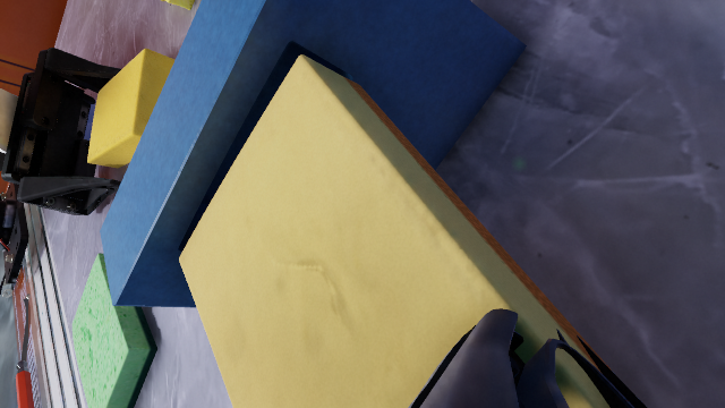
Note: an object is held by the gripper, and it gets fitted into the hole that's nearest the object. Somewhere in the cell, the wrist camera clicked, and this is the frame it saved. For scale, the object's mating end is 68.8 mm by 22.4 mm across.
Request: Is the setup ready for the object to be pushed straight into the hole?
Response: No. Tilt the object's back end 5° closer to the camera, pivoting on its leading end. Shift the object 1 mm right and 2 mm farther from the camera. Then guide it straight in.
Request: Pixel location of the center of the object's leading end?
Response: (265, 172)
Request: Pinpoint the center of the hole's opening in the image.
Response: (263, 164)
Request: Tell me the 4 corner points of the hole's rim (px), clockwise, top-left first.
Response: (286, 39), (356, 73), (245, 257), (175, 250)
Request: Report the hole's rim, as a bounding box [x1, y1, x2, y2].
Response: [175, 39, 356, 257]
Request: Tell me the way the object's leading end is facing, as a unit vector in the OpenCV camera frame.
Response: [-0.48, -0.67, 0.57]
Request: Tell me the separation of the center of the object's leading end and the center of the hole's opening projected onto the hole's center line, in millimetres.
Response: 6
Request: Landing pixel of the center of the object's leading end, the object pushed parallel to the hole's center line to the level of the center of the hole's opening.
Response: (258, 160)
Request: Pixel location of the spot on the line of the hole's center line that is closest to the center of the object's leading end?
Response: (269, 176)
